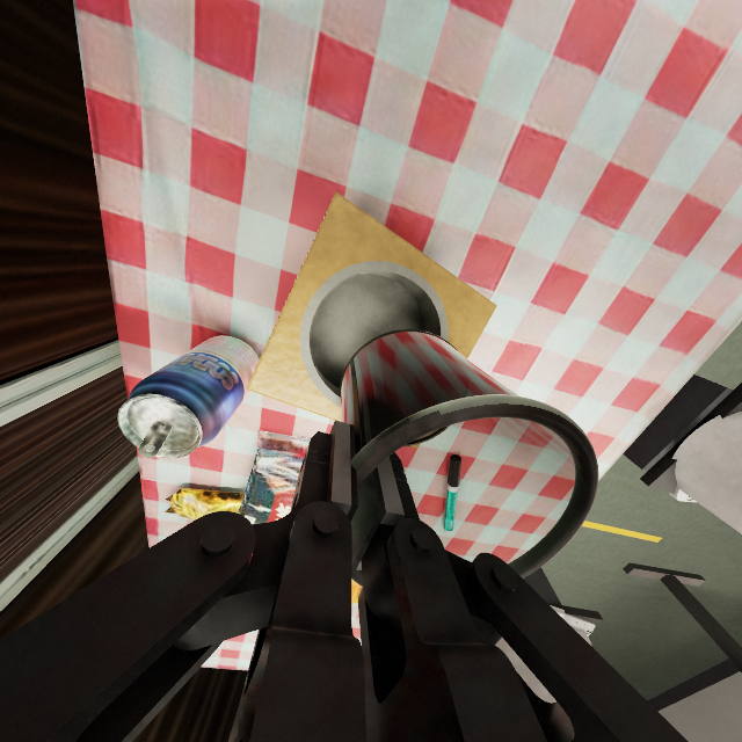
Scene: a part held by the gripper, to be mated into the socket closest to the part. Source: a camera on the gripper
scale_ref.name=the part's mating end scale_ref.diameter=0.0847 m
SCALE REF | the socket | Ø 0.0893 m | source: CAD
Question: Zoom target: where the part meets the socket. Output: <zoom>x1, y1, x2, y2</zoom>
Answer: <zoom>200, 150, 660, 610</zoom>
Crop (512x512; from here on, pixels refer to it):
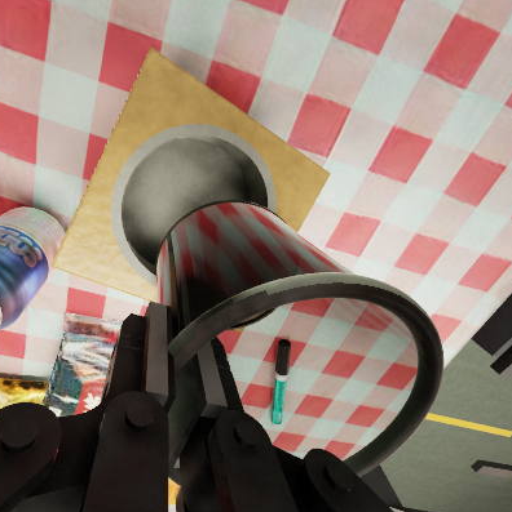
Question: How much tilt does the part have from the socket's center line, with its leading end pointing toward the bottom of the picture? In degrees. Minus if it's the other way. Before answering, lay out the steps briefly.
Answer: Leading end at (227, 268)
50 mm back along its center line: (252, 320)
If it were straight, that would be at (273, 306)
The difference has a component of 11.7 px toward the bottom of the picture
At about 2.05 px/mm, that's 11.7 / 2.05 = 5.7 mm
Its tail end leans asin(5.7 / 50) = 7° that way, so its leading end points toward the top of the picture
=> -7
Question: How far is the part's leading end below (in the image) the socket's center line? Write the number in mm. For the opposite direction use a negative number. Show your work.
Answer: Leading end at (227, 268), socket at (199, 214)
Gap along the axis ≈ 10.9 mm
Pushed straight in, it lands at (220, 262)
Its miss has a component of 49.2 px toward the bottom of the picture
Scale that way ≈ 1.6 px/mm
Offset = 49.2 / 1.6 = 30.8 mm
=> 30.8
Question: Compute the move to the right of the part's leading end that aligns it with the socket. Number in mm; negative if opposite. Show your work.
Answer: Leading end at (227, 268), socket at (199, 214)
Gap along the axis ≈ 10.9 mm
Pushed straight in, it lands at (220, 262)
Its miss has a component of 21.8 px to the right
Scale that way ≈ 1.56 px/mm
Offset = 21.8 / 1.56 = 14.0 mm
=> -14.0
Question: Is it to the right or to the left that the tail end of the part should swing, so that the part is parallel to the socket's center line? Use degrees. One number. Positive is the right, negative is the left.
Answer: 10
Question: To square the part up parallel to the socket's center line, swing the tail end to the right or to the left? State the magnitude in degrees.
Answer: 10° right
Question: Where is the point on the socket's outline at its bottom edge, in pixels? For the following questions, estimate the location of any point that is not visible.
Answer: (198, 285)
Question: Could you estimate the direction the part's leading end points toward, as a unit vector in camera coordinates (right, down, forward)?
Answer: [-0.10, -0.39, 0.92]
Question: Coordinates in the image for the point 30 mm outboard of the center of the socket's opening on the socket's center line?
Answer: (218, 225)
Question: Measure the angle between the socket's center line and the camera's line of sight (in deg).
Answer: 21
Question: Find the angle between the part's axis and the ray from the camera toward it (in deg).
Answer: 30
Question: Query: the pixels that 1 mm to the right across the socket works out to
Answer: 1.6
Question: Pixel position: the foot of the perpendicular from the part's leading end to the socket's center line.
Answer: (205, 218)
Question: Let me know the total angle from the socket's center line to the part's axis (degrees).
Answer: 12
